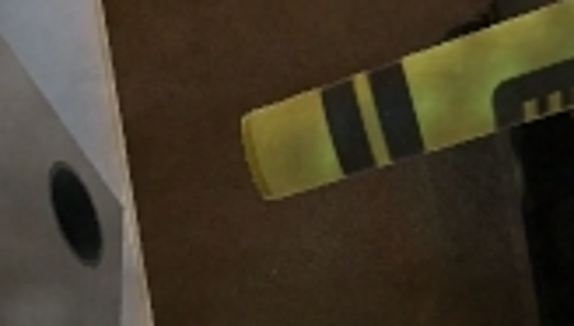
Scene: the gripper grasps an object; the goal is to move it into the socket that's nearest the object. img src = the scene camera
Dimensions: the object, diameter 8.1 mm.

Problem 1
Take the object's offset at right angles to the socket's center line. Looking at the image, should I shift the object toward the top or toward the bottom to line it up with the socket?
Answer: Shift it toward the top of the image.
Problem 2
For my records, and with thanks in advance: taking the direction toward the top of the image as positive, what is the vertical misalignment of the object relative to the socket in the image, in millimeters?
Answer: -1 mm
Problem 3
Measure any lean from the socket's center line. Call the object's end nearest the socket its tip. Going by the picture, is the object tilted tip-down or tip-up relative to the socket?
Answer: tip-up
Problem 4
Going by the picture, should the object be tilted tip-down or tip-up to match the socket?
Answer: tip-down
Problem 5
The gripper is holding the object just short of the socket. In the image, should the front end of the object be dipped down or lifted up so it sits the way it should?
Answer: down
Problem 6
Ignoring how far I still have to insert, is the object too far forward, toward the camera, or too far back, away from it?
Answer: It's too far back.
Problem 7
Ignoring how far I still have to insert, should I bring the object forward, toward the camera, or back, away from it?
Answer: I should bring it forward.
